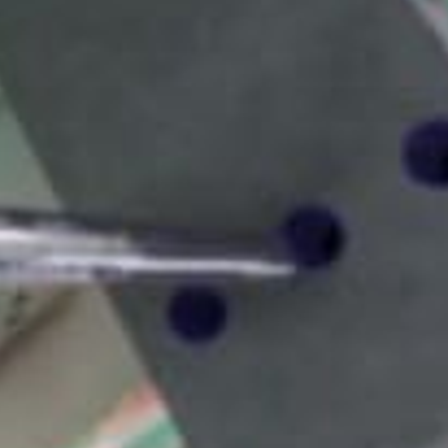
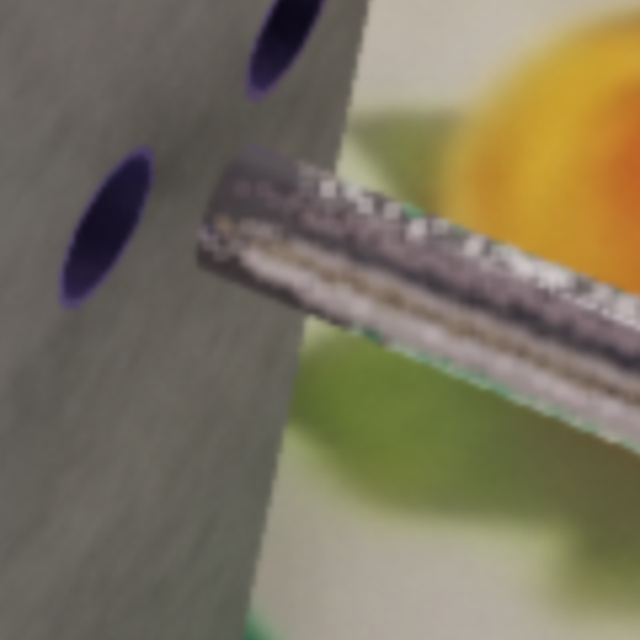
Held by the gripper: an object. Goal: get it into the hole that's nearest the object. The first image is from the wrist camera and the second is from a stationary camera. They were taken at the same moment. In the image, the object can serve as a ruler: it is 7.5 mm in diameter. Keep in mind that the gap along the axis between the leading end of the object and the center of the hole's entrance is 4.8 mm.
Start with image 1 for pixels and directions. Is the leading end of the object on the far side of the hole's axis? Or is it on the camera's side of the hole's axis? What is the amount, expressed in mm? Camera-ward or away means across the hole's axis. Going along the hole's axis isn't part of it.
2.8 mm to the far side
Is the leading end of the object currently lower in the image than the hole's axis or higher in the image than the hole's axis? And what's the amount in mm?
3.9 mm lower
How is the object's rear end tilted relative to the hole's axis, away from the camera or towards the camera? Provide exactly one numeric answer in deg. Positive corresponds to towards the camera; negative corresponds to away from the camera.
0
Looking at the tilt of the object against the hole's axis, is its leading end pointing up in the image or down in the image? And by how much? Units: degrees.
5° up
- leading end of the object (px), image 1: [269, 256]
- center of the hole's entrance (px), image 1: [310, 237]
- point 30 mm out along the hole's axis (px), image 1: [205, 210]
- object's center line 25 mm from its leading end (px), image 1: [174, 252]
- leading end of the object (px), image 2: [227, 206]
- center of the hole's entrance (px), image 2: [106, 227]
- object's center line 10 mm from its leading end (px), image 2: [395, 275]
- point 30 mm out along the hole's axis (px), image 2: [602, 485]
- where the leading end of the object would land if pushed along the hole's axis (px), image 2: [153, 168]
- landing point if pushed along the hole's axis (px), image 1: [284, 260]
